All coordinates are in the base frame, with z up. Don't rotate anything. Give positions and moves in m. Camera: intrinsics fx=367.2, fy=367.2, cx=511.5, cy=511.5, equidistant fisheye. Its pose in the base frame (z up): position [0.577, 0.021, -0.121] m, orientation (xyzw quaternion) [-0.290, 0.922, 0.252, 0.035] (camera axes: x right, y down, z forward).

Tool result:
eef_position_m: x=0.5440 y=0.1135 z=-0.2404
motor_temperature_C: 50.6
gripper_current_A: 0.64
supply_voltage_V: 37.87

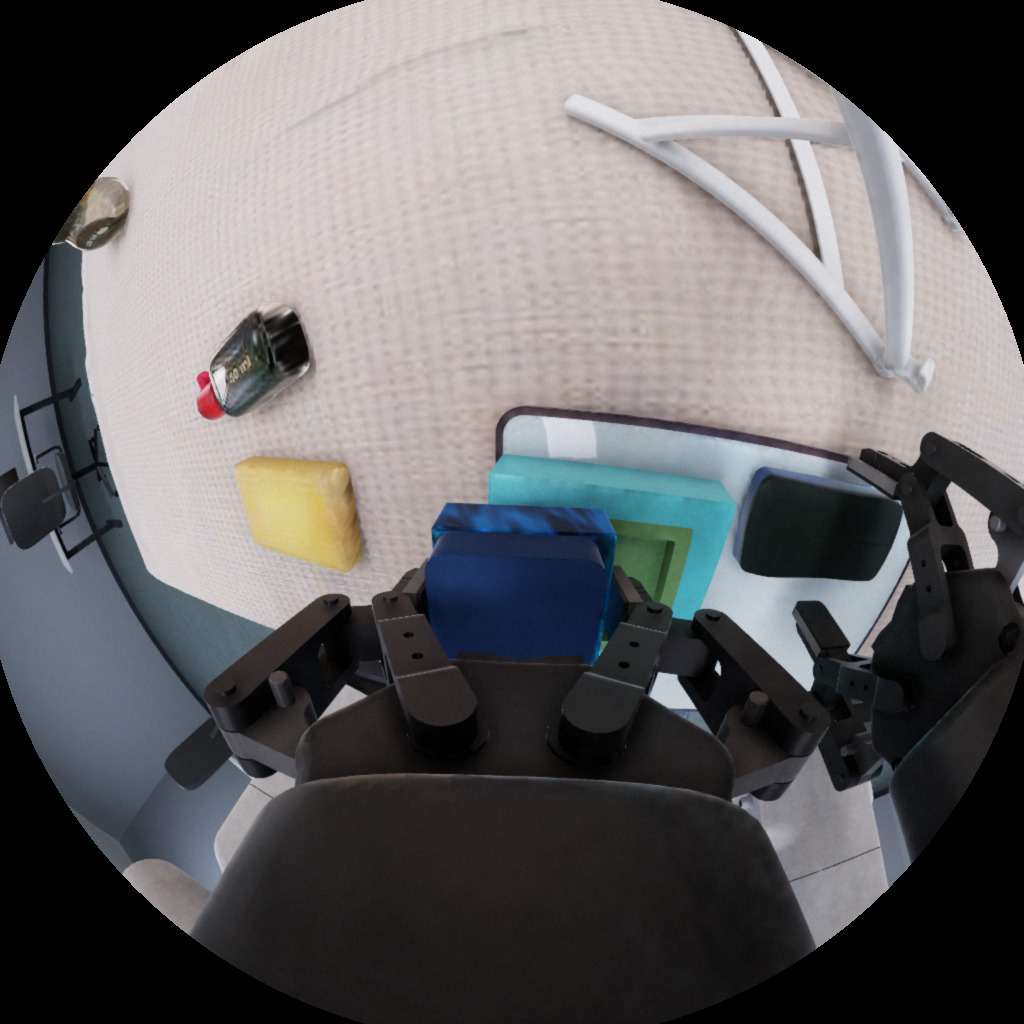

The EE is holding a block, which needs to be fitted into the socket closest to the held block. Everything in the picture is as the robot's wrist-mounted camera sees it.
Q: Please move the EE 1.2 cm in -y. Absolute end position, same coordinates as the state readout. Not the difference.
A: x=0.5440 y=0.1015 z=-0.2404
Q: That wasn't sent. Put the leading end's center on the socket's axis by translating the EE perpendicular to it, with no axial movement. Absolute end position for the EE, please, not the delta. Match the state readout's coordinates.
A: x=0.5060 y=0.1127 z=-0.2404
